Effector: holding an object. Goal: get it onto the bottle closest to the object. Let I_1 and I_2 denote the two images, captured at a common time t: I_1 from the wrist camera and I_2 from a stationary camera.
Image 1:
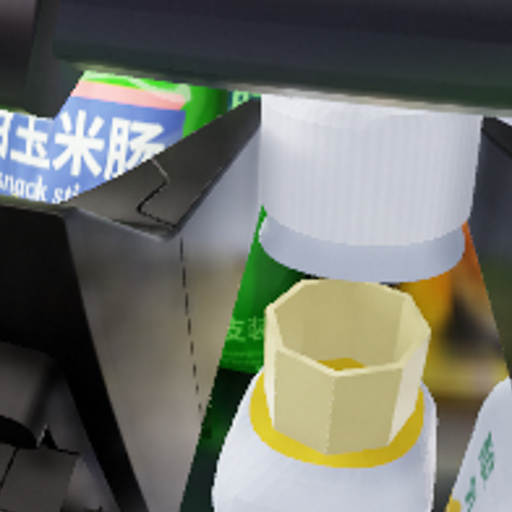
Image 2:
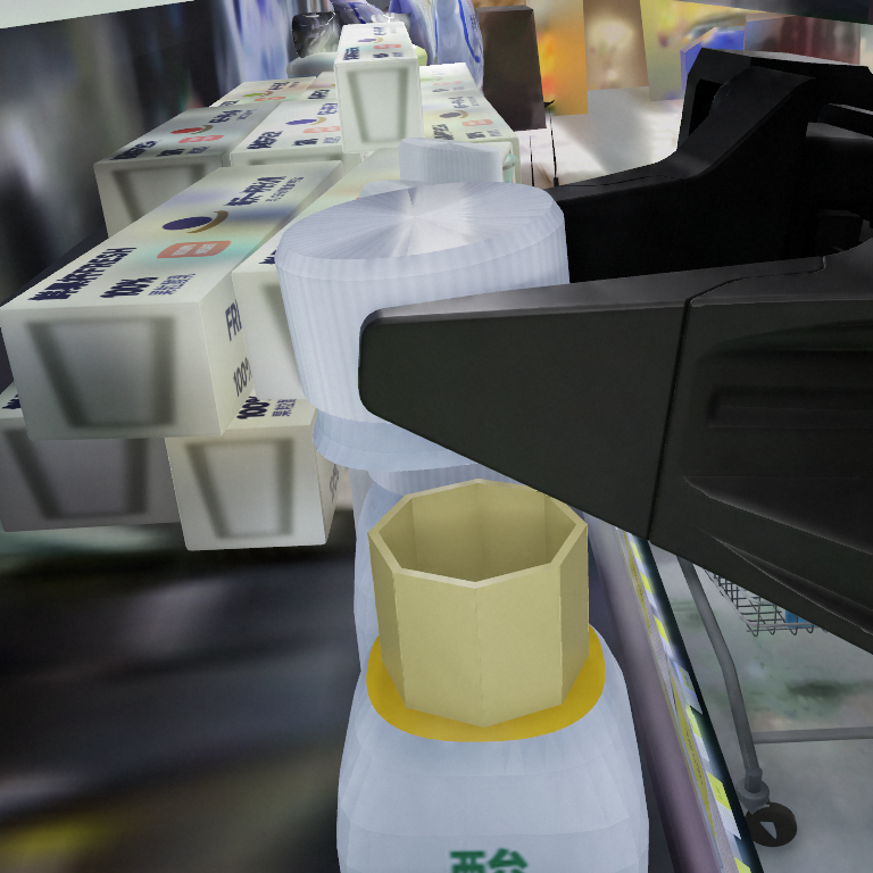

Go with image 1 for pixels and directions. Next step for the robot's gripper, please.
Swing the object's upper end 4° nearer to the camera, pivoting on its bottom. Shift the object 1 mm to the left and 3 mm nearer to the camera. Then push it straight on.
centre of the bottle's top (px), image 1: [347, 321]
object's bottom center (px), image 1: [363, 230]
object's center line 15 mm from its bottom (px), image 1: [369, 151]
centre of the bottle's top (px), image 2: [476, 528]
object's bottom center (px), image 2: [444, 406]
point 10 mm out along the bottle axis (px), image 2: [472, 465]
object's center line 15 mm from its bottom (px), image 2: [428, 302]
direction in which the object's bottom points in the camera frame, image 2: [0.14, 0.89, 0.43]
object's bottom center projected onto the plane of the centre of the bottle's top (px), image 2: [453, 526]
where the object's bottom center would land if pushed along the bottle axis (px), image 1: [354, 311]
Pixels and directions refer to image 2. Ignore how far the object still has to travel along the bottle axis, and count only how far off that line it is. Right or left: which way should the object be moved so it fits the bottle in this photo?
right
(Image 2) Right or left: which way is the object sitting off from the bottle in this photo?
left
